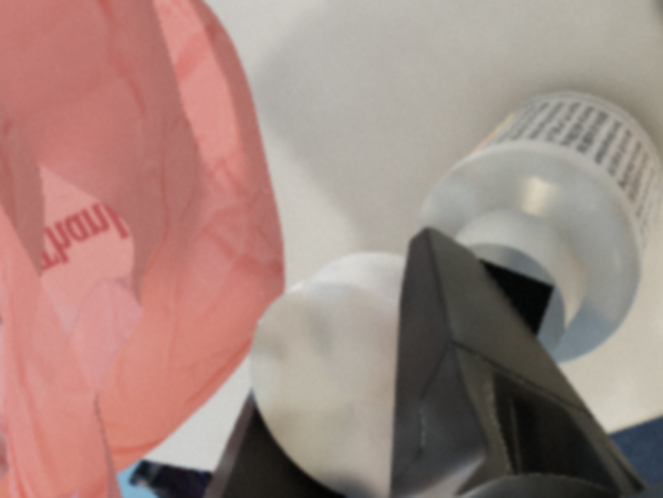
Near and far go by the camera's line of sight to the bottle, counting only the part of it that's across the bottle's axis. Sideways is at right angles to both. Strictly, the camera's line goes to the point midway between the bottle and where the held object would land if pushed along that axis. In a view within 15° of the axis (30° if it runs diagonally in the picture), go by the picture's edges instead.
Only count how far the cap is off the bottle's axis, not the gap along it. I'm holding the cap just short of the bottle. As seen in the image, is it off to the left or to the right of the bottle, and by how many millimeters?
To the left, 10.8 mm
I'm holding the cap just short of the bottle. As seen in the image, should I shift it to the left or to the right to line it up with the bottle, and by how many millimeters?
To the right, 10.8 mm
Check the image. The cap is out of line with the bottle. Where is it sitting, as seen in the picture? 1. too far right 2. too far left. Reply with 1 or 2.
2
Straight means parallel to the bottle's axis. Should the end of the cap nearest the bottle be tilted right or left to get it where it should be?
left
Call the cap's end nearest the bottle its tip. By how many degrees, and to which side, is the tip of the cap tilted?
6° to the right
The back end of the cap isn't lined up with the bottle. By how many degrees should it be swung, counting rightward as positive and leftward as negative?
+6°
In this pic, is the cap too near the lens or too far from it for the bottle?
Too near
